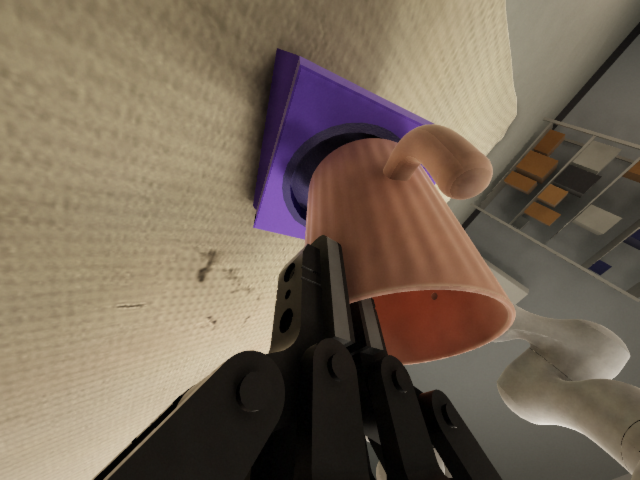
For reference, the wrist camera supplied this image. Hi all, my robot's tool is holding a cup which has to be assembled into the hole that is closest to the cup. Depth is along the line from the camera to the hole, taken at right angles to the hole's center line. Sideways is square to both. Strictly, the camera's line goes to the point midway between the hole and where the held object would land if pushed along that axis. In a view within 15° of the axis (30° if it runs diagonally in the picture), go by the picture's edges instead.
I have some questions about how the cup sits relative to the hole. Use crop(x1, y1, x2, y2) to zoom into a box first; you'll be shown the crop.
crop(170, 50, 490, 370)
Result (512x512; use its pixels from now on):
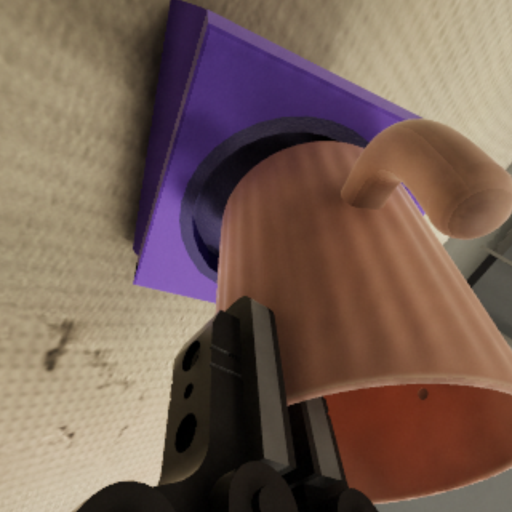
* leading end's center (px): (310, 227)
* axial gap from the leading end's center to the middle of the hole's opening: 5.7 mm

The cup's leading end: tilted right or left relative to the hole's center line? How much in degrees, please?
right, 3.3 deg

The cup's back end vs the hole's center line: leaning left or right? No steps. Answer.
left
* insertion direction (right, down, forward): [-0.07, -0.73, 0.68]
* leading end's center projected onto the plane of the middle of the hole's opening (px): (307, 219)

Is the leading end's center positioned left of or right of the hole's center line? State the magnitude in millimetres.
right, 10.3 mm
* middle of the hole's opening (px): (284, 226)
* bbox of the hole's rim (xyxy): [193, 132, 377, 290]
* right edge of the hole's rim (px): (377, 194)
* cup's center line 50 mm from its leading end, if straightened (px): (340, 315)
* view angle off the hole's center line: 36.5 deg
